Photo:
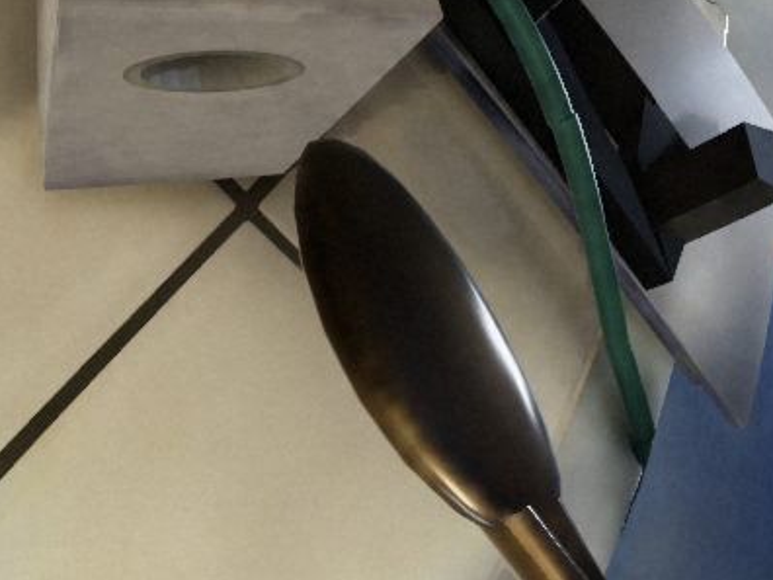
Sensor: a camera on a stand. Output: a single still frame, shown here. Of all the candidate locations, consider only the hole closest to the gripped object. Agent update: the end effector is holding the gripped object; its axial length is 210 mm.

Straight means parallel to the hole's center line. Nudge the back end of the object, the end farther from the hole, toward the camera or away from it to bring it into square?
Away from it

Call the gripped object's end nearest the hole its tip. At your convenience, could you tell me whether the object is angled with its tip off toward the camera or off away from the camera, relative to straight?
Away

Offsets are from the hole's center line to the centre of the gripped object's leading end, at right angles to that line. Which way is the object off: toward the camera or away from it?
Away from the camera, 1.6 mm.

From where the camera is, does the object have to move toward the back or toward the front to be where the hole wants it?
front

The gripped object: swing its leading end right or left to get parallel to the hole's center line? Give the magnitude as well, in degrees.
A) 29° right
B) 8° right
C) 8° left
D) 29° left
B

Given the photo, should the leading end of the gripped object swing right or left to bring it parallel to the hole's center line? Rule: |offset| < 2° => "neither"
Right

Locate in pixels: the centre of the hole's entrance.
[217, 72]

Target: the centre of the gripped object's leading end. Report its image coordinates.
[322, 138]

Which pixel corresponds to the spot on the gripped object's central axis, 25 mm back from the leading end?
[396, 290]

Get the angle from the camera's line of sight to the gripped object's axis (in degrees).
56°

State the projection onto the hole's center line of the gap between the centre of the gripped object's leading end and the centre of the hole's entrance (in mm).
12.7 mm

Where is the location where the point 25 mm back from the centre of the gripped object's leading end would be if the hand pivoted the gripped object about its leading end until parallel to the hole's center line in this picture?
[366, 311]

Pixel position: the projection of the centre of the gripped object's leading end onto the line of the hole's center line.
[232, 153]

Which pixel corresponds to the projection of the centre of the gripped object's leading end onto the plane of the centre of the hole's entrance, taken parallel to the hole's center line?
[303, 59]
